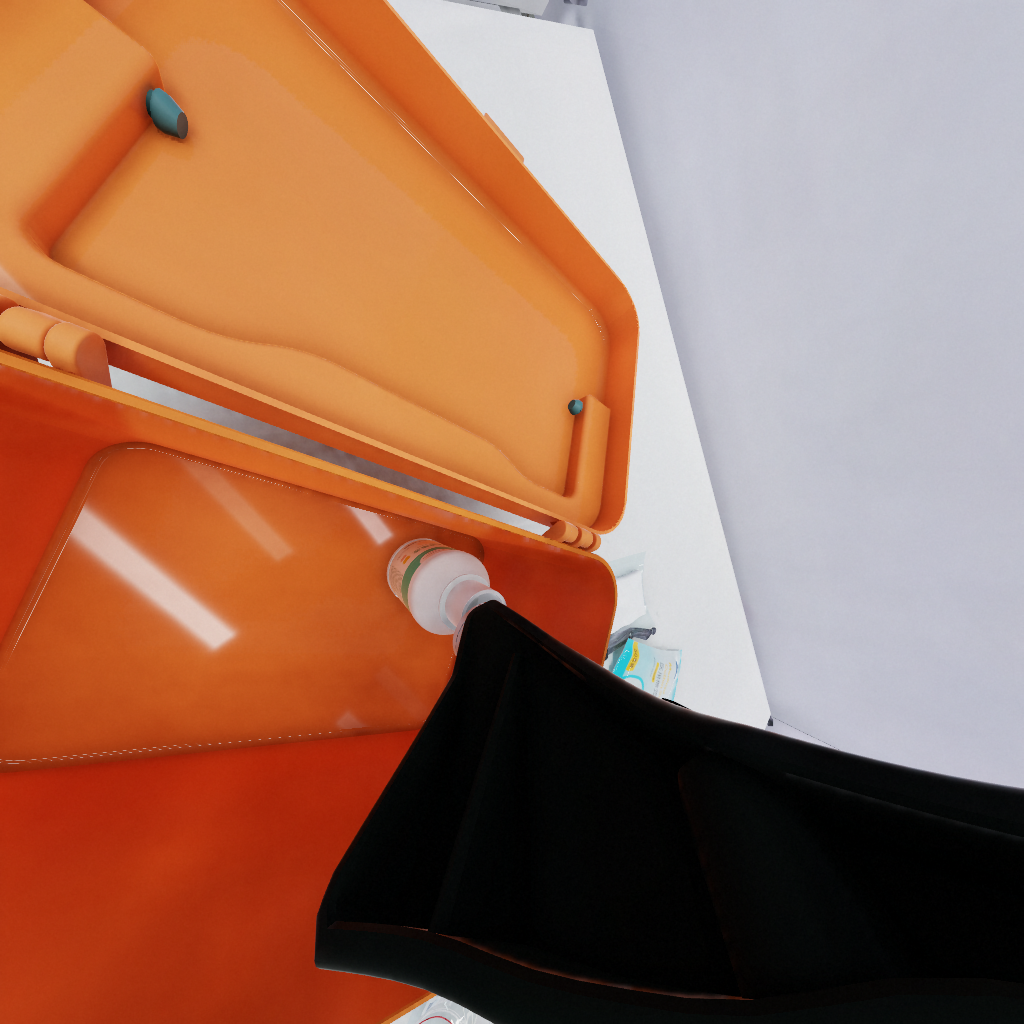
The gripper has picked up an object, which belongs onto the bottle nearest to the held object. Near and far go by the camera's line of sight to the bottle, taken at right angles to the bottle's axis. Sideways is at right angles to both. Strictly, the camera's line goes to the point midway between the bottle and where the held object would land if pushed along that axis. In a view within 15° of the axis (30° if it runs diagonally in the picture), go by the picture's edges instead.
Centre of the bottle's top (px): (485, 615)
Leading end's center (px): (484, 633)
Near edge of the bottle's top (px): (467, 601)
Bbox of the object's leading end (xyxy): [452, 601, 512, 666]
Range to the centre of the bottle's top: 14.1 cm
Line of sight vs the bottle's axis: 36°
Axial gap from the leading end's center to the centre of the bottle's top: 5 mm
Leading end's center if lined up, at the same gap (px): (491, 619)
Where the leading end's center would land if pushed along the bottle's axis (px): (478, 629)

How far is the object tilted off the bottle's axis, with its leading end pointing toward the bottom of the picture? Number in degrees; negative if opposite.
-5
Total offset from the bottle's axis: 6 mm
